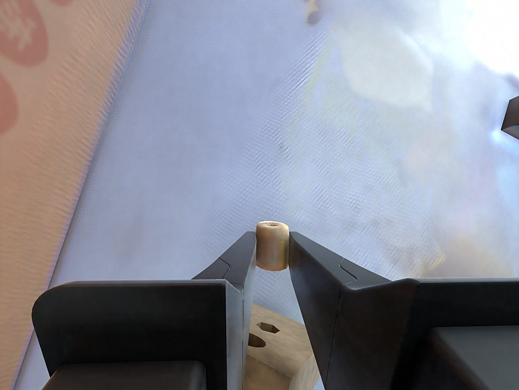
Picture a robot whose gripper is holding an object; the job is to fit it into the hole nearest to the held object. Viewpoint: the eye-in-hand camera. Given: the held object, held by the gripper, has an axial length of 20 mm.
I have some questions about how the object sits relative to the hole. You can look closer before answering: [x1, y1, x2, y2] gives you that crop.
[180, 210, 360, 390]
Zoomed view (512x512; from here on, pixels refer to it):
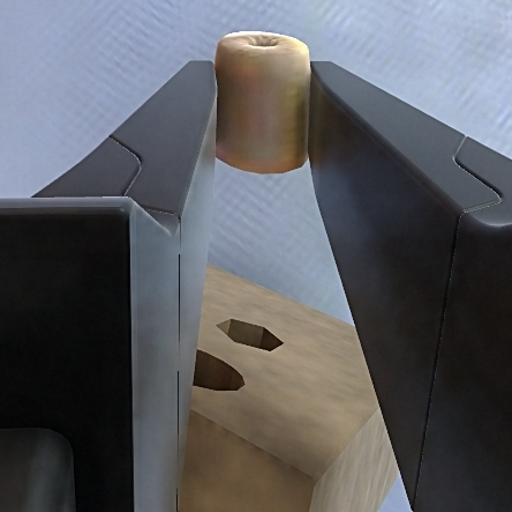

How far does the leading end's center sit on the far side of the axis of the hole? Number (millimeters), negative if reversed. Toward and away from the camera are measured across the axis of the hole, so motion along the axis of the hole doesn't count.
+0.6

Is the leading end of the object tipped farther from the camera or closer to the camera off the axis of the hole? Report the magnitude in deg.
Farther, 26°

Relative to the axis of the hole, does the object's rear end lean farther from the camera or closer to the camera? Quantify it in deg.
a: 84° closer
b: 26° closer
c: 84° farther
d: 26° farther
b

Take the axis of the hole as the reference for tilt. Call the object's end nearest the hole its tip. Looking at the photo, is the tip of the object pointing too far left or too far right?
It's pointing too far right.

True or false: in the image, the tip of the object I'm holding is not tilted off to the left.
True

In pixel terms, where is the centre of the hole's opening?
(190, 364)

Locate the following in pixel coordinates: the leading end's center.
(257, 154)

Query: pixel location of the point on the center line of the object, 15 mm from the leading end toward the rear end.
(261, 69)

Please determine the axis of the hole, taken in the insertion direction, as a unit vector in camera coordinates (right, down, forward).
[-0.25, 0.95, -0.17]

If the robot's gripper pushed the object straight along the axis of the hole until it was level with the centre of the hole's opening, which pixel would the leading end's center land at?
(206, 367)

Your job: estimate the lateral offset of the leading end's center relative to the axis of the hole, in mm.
2.5 mm
